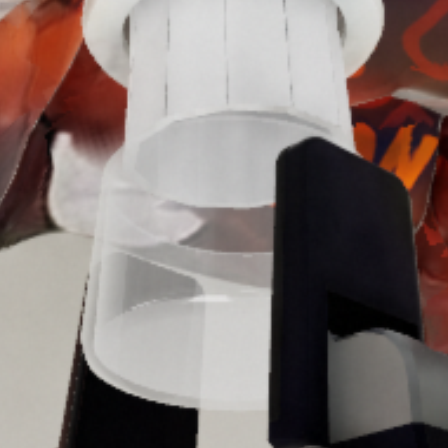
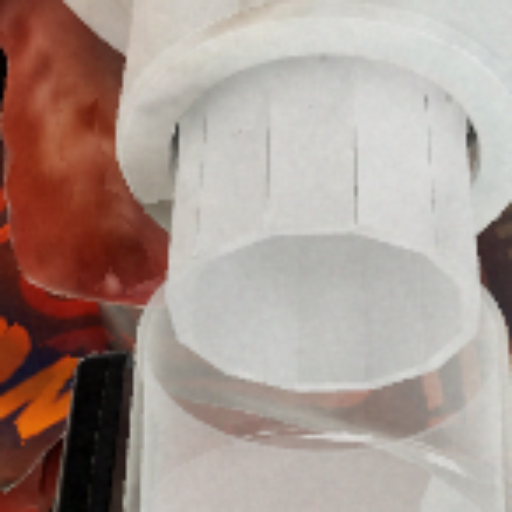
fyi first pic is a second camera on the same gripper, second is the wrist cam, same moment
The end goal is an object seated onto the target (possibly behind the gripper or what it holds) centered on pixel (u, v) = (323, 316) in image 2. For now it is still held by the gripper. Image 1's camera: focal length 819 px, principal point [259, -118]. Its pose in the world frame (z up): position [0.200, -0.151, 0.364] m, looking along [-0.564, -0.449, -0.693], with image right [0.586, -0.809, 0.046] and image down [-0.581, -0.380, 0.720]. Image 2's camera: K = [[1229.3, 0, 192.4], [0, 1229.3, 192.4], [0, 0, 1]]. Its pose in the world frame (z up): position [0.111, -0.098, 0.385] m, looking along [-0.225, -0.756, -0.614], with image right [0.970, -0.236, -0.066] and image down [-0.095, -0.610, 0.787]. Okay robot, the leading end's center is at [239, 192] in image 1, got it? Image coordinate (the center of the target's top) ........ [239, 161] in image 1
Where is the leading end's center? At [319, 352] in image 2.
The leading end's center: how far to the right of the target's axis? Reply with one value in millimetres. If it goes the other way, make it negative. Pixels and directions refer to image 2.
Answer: -0.4
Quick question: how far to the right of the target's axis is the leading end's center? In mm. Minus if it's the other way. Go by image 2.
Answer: -0.4
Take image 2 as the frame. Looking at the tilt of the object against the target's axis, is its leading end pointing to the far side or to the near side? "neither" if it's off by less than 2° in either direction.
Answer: Far side
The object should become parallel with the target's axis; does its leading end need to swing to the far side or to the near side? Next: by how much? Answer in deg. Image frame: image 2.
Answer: Near side, 6°
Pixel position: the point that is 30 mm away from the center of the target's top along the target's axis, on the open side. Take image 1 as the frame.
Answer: [245, 356]
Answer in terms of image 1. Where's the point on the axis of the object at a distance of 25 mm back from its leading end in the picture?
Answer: [233, 354]
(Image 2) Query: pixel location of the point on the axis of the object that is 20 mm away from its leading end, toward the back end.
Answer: [321, 494]
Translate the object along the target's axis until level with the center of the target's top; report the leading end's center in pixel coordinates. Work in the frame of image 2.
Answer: [319, 317]
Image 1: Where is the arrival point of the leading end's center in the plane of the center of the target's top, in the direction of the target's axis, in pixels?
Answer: [238, 162]
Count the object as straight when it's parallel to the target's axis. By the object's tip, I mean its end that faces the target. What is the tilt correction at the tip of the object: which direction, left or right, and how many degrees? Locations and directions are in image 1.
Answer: Left, 4°
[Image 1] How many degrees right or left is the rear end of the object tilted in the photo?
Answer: 4° left.
